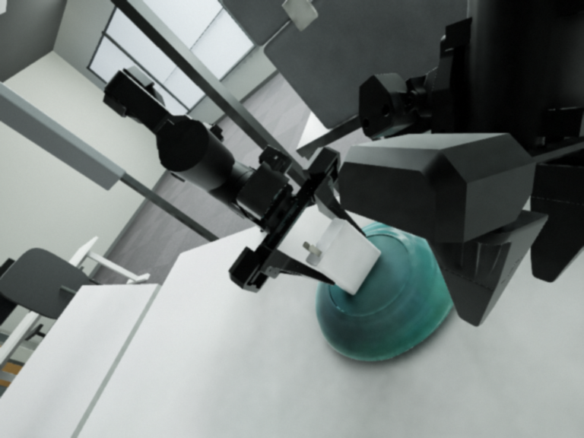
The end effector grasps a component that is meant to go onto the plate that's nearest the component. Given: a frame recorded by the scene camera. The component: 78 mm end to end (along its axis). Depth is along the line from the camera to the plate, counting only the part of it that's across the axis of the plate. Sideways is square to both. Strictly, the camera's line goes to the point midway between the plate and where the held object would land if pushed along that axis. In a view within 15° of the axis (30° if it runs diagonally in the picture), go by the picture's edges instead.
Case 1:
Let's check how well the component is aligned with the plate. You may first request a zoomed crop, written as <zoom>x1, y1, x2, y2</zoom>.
<zoom>310, 200, 480, 370</zoom>
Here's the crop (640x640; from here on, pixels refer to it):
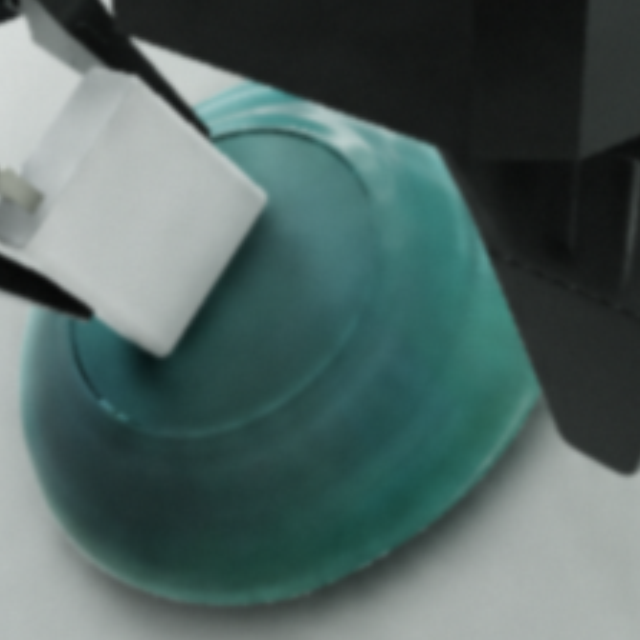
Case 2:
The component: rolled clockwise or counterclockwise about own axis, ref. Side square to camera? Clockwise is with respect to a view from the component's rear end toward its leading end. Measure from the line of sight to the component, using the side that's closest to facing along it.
counterclockwise
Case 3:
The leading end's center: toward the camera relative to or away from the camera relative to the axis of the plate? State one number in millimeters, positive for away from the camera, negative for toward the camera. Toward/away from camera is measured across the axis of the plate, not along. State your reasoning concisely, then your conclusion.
Leading end at x=192, y=265, plate at x=209, y=275
Gap along the axis ≈ 1.9 mm
Pushed straight on, it lands at x=196, y=268
Its miss has a component of 14.5 px away from the camera
Scale that way ≈ 2.48 px/mm
Offset = 14.5 / 2.48 = 5.8 mm
Answer: 5.8
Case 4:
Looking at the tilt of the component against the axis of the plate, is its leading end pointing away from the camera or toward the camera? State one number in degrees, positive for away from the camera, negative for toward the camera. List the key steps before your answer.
If it were straight, the component would be seen about 45° from end-on
It's seen about 50° from end-on
Its rear end leans 50 - 45 = 5° away from the camera, so its leading end points toward the camera
Answer: -5
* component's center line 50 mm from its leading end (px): x=85, y=176
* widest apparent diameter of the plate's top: 380 px
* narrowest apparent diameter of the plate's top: 288 px
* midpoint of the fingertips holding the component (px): x=154, y=222
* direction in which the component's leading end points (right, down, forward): [0.71, 0.58, 0.41]
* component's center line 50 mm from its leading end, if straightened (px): x=96, y=178
